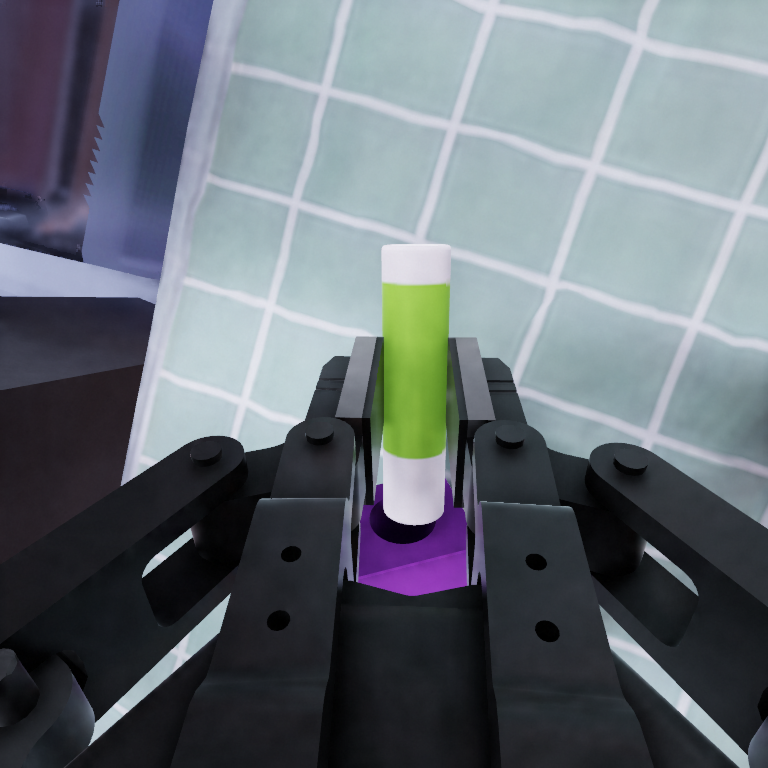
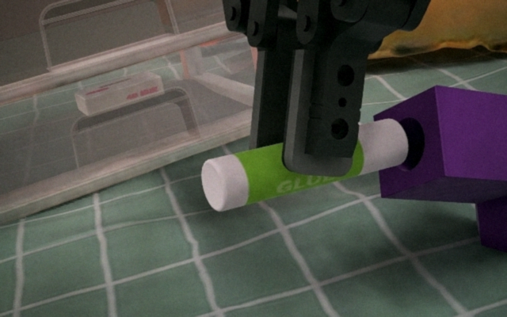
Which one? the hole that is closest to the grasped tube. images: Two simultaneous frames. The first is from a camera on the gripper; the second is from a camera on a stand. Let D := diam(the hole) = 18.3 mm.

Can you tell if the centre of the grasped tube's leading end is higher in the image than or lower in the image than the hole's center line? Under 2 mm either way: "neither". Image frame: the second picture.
neither
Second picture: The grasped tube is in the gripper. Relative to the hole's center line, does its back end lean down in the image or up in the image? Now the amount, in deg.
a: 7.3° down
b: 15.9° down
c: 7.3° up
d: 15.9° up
b
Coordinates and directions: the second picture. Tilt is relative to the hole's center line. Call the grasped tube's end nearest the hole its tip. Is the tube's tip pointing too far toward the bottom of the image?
No
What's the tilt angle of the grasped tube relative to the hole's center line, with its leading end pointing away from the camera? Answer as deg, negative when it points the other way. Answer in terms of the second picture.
-0.1
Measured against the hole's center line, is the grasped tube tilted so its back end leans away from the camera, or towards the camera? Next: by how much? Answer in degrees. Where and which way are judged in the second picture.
0.1° away
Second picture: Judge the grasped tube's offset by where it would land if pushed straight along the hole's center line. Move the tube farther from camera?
No
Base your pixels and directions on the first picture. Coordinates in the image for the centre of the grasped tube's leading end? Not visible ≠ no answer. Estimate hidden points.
(413, 510)
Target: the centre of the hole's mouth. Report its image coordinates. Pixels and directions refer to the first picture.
(402, 517)
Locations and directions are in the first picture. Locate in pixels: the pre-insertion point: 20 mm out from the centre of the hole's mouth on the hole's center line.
(402, 461)
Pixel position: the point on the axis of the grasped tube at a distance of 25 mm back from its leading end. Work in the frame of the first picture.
(414, 423)
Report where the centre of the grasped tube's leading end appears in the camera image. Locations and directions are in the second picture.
(394, 141)
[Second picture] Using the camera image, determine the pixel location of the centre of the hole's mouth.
(407, 144)
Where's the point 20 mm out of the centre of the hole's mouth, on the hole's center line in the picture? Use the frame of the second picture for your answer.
(359, 139)
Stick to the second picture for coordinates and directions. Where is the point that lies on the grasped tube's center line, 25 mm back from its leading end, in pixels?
(333, 156)
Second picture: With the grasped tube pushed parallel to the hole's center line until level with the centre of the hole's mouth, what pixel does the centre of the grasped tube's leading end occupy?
(401, 142)
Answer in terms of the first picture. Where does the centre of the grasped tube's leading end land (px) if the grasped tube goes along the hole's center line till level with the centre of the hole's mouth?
(413, 519)
